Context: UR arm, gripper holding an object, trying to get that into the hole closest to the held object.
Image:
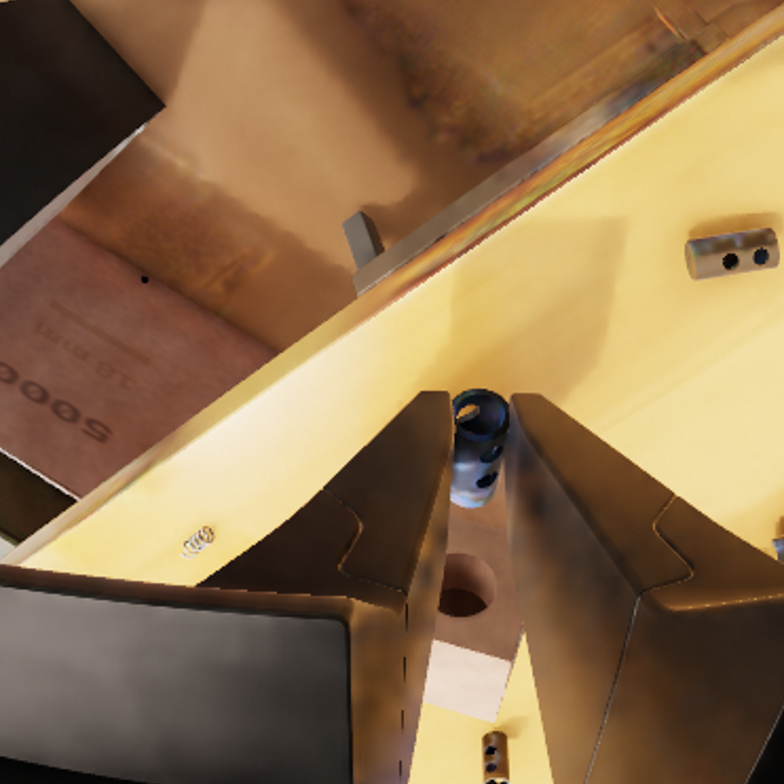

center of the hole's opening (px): x=459, y=584
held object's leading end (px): x=470, y=484
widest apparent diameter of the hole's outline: 76 px
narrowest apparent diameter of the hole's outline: 64 px
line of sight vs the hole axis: 32°
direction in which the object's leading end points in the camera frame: [0.00, 0.66, 0.75]
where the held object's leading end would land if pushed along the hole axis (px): x=464, y=537
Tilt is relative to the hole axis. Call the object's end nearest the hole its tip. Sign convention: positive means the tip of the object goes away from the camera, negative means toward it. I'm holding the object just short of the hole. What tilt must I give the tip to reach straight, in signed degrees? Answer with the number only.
-8
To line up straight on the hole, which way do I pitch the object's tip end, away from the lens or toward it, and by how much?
Toward the lens, 8°
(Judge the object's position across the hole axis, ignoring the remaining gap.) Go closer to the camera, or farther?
Closer.
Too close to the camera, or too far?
Too far.
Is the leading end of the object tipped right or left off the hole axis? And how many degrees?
left, 1°
